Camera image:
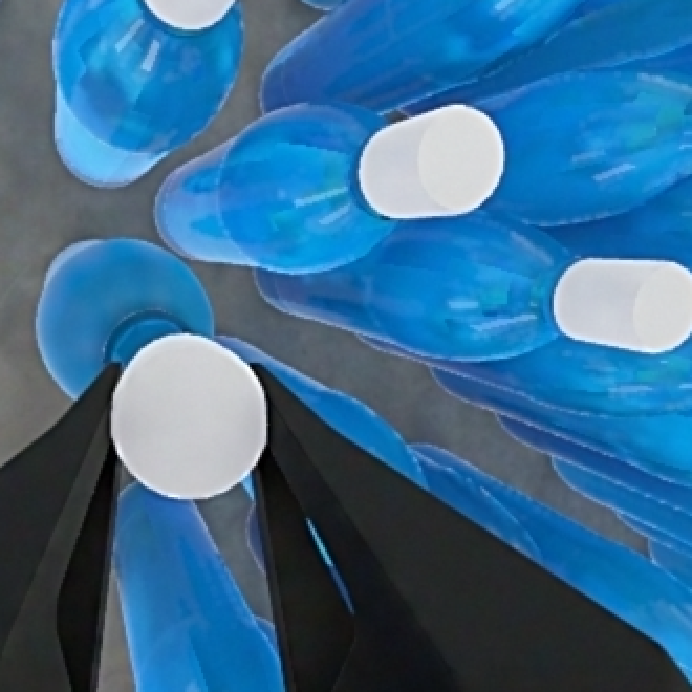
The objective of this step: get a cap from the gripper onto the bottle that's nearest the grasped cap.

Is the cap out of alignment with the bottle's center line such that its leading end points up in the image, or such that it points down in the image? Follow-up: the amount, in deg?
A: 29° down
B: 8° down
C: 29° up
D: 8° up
B
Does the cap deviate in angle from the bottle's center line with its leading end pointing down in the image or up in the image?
Down
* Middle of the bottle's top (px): [169, 380]
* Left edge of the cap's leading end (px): [119, 399]
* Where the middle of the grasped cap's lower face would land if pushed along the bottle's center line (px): [168, 379]
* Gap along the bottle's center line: 15.3 mm
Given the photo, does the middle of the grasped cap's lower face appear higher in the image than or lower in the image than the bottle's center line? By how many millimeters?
0.2 mm higher
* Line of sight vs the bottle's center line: 22°
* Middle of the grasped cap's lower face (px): [183, 397]
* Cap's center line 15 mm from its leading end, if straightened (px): [202, 421]
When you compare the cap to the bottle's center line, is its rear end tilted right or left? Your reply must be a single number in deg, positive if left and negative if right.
+13
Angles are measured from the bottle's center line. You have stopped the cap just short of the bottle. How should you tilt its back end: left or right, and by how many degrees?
Right, 13°
